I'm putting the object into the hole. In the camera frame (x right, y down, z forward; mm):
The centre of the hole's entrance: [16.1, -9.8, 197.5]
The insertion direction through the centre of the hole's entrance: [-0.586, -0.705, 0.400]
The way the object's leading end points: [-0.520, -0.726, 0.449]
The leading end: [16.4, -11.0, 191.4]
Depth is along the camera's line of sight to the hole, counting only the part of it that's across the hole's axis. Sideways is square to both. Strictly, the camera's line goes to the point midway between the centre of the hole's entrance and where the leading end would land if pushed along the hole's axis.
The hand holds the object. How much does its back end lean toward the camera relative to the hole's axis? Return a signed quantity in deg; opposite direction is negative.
4
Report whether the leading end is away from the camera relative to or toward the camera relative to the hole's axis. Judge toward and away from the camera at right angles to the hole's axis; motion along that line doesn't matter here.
toward
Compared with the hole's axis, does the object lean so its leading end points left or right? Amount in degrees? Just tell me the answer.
right, 3°
